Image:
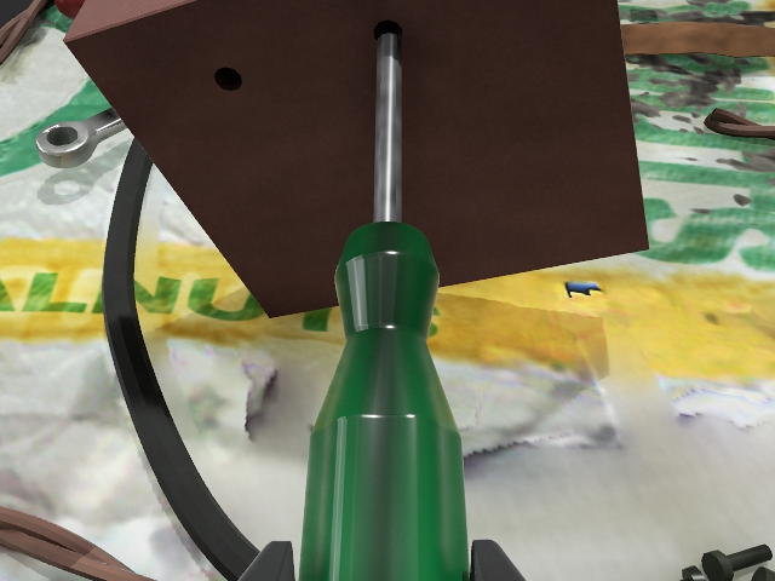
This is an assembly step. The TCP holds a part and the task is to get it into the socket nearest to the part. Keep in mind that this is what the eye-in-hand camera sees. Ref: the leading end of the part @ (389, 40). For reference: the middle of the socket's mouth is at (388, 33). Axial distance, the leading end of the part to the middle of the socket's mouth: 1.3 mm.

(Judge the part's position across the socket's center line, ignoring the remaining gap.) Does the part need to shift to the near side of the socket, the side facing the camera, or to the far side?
near
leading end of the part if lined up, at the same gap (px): (387, 37)

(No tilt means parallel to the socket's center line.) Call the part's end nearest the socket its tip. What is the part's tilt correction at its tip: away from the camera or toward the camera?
The tip needs 11° away from the camera.

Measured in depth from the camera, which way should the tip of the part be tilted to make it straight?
Away from the camera

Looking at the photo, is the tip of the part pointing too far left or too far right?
It's pointing too far left.
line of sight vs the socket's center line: 32 degrees
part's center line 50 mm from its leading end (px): (387, 246)
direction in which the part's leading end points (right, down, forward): [0.01, -0.88, 0.48]
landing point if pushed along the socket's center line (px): (389, 37)
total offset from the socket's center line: 1 mm
